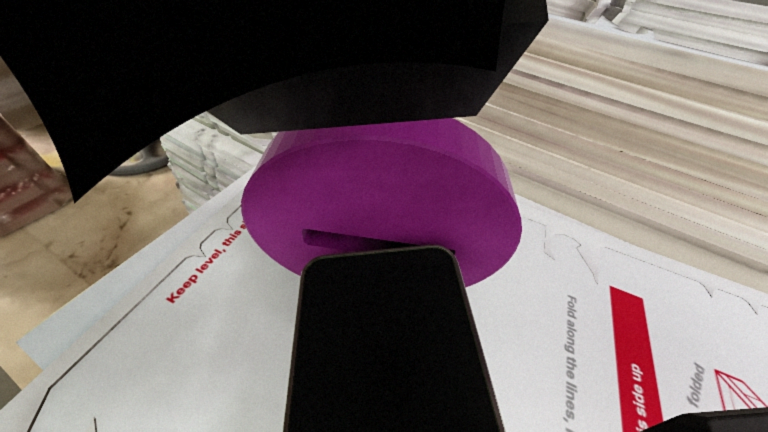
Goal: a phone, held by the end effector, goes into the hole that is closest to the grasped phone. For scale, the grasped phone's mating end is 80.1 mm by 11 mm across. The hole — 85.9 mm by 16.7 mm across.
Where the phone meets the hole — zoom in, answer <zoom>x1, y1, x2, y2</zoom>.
<zoom>230, 82, 580, 432</zoom>
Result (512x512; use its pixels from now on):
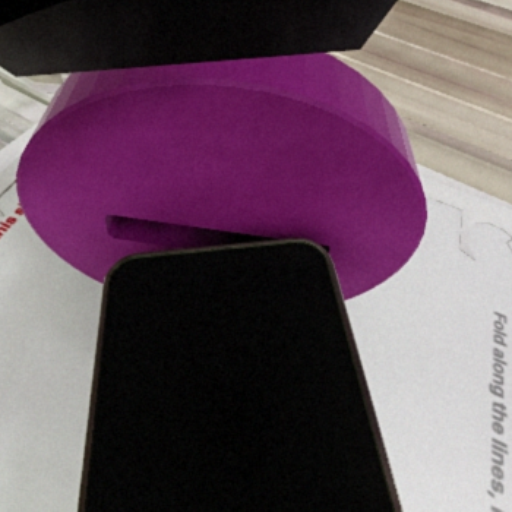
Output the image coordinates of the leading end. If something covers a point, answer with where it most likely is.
[216, 250]
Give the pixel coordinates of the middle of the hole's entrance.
[217, 241]
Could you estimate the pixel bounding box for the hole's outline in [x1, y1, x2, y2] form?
[104, 213, 332, 267]
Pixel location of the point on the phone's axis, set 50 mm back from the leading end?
[228, 397]
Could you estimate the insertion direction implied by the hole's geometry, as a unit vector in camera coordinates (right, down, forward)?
[0.09, -0.78, 0.62]
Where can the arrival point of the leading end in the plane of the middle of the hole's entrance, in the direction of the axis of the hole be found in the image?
[218, 235]
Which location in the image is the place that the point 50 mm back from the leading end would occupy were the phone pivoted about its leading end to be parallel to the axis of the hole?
[200, 397]
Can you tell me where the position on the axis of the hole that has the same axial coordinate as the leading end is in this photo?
[215, 256]
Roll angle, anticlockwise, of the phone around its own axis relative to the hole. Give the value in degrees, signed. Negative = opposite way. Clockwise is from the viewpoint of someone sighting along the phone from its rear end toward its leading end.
10.1
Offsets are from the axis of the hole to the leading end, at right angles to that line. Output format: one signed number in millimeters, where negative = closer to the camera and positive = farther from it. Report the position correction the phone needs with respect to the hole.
5
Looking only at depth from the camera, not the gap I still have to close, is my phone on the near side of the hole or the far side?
It's on the near side.
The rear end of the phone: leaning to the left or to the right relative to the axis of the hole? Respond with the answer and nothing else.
right
